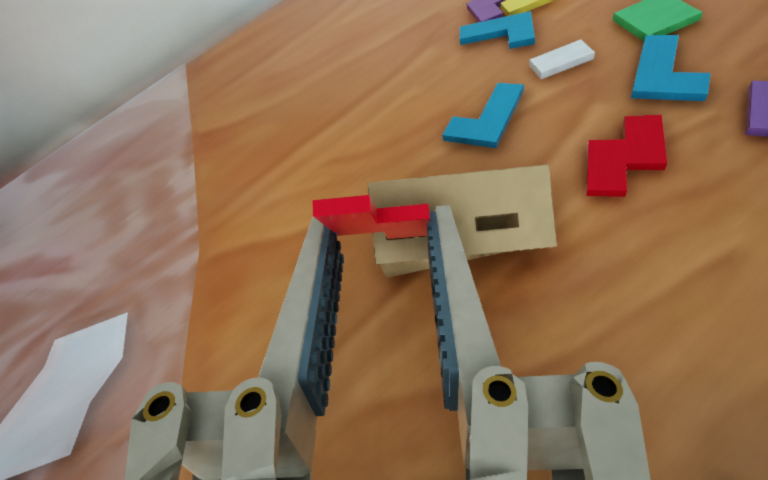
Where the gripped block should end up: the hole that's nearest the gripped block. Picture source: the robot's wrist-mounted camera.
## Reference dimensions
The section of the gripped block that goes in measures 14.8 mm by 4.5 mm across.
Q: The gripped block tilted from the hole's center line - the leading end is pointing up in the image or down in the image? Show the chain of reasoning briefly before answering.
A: Leading end at (407, 231)
30 mm back along its center line: (403, 213)
If it were straight, that would be at (412, 229)
The difference has a component of 16.7 px up in the image
At about 3.5 px/mm, that's 16.7 / 3.5 = 4.8 mm
Its back end leans asin(4.8 / 30) = 9° that way, so its leading end points down in the image
=> Down
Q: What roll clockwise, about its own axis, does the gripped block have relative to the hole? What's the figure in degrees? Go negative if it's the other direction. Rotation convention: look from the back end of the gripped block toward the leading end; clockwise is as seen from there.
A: 1
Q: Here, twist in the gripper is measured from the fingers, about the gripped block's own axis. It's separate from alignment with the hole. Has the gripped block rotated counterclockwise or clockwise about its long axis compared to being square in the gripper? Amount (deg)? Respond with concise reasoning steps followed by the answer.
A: Across its leading end, its midline runs from (387, 233) to (428, 229)
Square in the fingers, that would run from (387, 232) to (428, 229)
So it's rolled about 0°
=> 0°
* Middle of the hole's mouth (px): (406, 231)
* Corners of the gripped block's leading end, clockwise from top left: (386, 227), (427, 223), (428, 235), (387, 239)
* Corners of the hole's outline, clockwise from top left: (384, 225), (427, 221), (429, 236), (386, 240)
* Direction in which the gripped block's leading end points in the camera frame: [0.10, 0.15, 0.98]
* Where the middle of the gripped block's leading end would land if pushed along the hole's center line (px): (407, 231)
